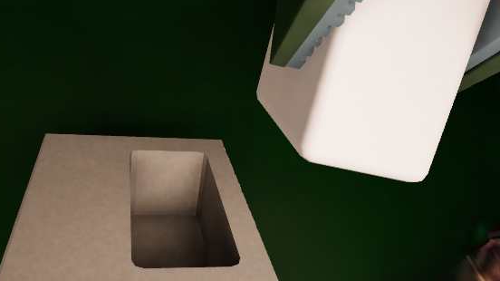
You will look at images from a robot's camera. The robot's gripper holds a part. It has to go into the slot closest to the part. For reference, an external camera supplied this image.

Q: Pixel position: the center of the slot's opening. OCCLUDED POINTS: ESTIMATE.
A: (176, 198)
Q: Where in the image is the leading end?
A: (320, 134)
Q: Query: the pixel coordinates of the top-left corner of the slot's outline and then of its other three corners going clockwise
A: (129, 149), (205, 152), (242, 266), (131, 268)
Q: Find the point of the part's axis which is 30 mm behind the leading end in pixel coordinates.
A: (355, 16)
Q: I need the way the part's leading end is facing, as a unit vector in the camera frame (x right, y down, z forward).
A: [-0.23, 0.95, 0.23]
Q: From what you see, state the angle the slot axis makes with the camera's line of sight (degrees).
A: 56°
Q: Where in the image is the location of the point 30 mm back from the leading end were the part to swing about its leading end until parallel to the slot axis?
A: (348, 16)
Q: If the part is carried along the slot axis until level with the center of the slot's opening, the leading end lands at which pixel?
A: (294, 240)
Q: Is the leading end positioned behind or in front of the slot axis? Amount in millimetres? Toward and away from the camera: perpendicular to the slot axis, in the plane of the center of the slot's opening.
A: In front, 10.0 mm
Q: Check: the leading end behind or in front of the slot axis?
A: In front
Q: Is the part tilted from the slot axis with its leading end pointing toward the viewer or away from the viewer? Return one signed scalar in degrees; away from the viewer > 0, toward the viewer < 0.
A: -11
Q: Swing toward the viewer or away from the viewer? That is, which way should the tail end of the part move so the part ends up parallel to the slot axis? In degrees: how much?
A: Toward, 11°
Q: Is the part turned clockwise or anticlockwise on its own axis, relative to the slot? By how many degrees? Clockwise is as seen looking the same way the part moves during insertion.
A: Clockwise, 8°
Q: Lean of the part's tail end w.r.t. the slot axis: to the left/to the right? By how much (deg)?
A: Right, 5°
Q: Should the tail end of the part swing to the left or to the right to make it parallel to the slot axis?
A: Left
